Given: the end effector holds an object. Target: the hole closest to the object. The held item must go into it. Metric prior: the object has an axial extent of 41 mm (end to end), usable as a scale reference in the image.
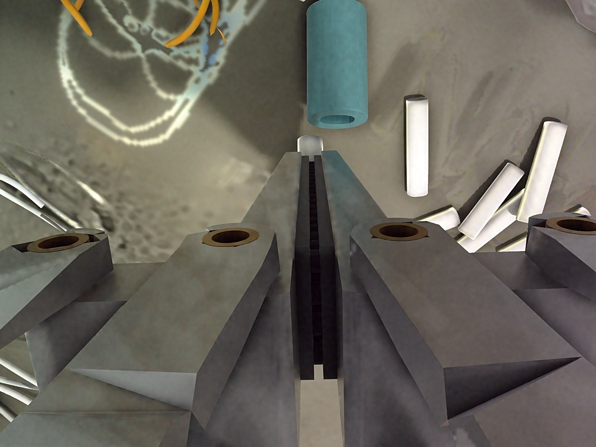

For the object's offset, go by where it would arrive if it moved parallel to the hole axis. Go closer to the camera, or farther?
Closer.
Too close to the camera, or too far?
Too far.
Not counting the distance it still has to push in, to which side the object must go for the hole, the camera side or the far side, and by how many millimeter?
To the camera side, 4 mm.
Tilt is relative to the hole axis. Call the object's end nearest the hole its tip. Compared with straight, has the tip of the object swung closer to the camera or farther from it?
farther
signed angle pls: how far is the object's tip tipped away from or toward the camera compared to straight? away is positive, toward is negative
+14°
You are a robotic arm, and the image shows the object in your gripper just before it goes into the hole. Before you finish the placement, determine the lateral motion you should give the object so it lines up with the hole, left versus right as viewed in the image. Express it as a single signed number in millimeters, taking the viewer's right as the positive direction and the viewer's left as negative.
+8 mm
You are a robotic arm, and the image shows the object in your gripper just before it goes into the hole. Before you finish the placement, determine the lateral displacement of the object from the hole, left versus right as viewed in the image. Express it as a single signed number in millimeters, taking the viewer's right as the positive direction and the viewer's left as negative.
-8 mm
